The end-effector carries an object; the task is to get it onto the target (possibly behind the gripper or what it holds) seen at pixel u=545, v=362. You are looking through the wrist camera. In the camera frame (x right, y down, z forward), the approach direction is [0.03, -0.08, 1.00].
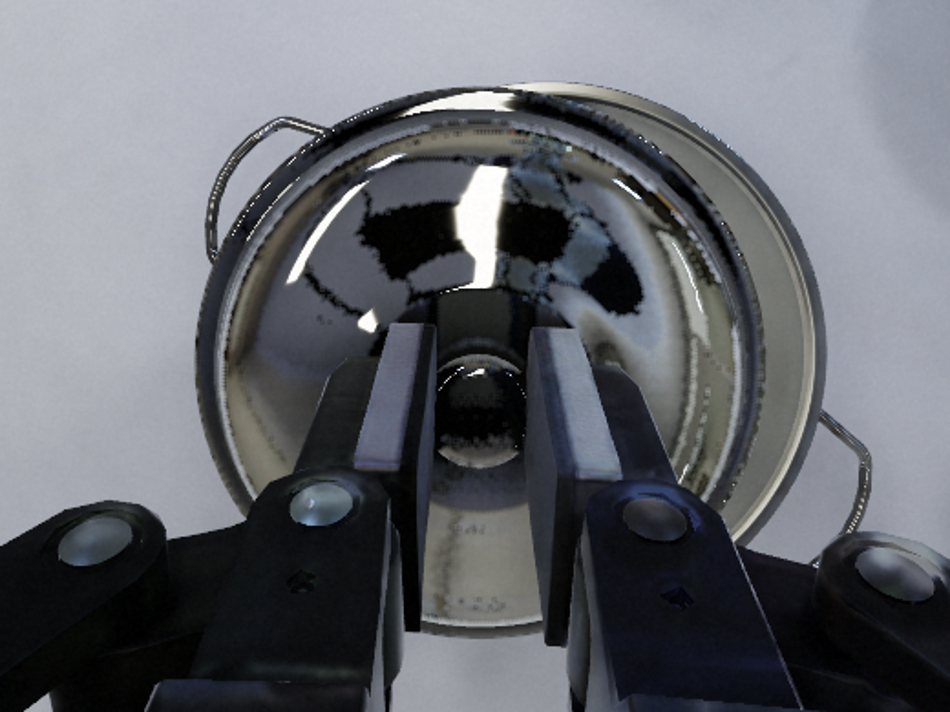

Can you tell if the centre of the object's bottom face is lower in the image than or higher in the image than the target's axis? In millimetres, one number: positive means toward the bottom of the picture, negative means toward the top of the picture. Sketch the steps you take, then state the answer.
Leading end at x=477, y=376, target at x=545, y=362
Gap along the axis ≈ 4.7 mm
Pushed straight on, it lands at x=477, y=369
Its miss has a component of 7.3 px toward the bottom of the picture
Scale that way ≈ 5.67 px/mm
Offset = 7.3 / 5.67 = 1.3 mm
So: +1.3

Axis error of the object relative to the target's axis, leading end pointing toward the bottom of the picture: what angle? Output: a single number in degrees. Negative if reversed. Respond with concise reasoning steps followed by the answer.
Leading end at x=477, y=376
10 mm back along its center line: x=478, y=395
If it were straight, that would be at x=478, y=392
The difference has a component of 3.7 px toward the bottom of the picture
At about 6.34 px/mm, that's 3.7 / 6.34 = 0.6 mm
Its back end leans asin(0.6 / 10) = 3° that way, so its leading end points toward the top of the picture
So: -3
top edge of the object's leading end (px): x=478, y=86
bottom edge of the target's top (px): x=543, y=629
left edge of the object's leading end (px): x=195, y=374
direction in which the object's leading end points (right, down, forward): [0.03, -0.14, 0.99]
